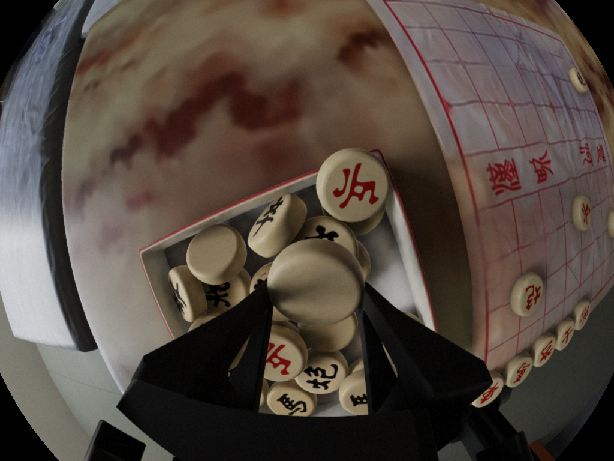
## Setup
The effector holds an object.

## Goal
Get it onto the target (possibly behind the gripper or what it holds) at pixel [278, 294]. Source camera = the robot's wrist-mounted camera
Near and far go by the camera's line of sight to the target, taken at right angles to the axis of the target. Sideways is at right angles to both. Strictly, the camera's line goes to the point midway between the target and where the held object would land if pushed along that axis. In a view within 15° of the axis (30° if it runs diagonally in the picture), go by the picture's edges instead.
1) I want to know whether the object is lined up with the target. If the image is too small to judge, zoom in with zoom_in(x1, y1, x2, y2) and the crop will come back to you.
zoom_in(210, 140, 440, 370)
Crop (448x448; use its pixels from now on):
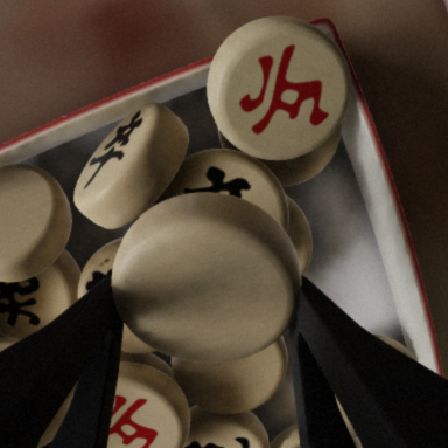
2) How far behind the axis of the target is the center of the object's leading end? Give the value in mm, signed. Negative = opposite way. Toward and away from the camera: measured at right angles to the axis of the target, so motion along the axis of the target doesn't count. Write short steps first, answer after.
Leading end at (208, 264), target at (133, 301)
Gap along the axis ≈ 44.6 mm
Pushed straight on, it lands at (211, 235)
Its miss has a component of 91.0 px toward the viewer
Scale that way ≈ 2.64 px/mm
Offset = 91.0 / 2.64 = 34.5 mm
Answer: -34.5
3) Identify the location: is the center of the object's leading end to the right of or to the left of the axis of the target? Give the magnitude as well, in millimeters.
right, 16.8 mm
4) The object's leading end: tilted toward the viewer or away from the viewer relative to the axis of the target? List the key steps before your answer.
Leading end at (208, 264)
10 mm back along its center line: (205, 289)
If it were straight, that would be at (207, 274)
The difference has a component of 15.2 px away from the viewer
At about 4.0 px/mm, that's 15.2 / 4.0 = 3.8 mm
Its back end leans asin(3.8 / 10) = 22° that way, so its leading end points toward the viewer
Answer: toward
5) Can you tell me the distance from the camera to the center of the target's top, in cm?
17.2 cm
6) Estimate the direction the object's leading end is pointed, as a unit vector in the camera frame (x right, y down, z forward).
[0.09, -0.44, 0.90]
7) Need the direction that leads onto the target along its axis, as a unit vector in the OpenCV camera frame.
[0.06, -0.04, 1.00]
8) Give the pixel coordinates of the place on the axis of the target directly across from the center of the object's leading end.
(105, 349)
